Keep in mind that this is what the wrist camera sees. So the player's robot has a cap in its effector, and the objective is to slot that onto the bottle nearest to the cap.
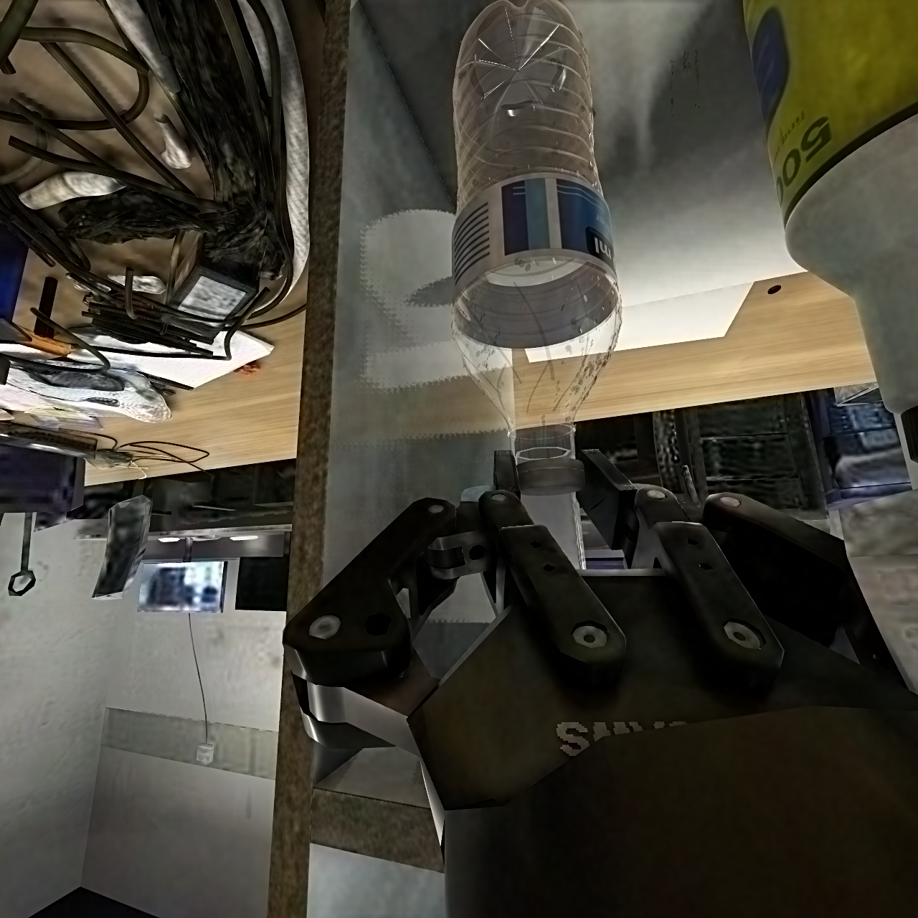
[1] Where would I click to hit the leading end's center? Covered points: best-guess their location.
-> [547, 466]
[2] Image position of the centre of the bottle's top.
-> [542, 453]
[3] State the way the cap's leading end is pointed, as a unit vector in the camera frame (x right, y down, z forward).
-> [-0.03, -0.97, 0.24]
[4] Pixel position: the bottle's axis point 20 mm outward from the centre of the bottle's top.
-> [545, 506]
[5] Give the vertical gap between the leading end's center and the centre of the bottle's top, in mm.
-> 4.3 mm
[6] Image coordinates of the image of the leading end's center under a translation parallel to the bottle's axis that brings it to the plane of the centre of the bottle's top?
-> [546, 455]
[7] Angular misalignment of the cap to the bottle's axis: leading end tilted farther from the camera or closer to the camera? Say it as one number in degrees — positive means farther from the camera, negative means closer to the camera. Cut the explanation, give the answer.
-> 1
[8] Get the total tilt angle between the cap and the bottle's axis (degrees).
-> 1°
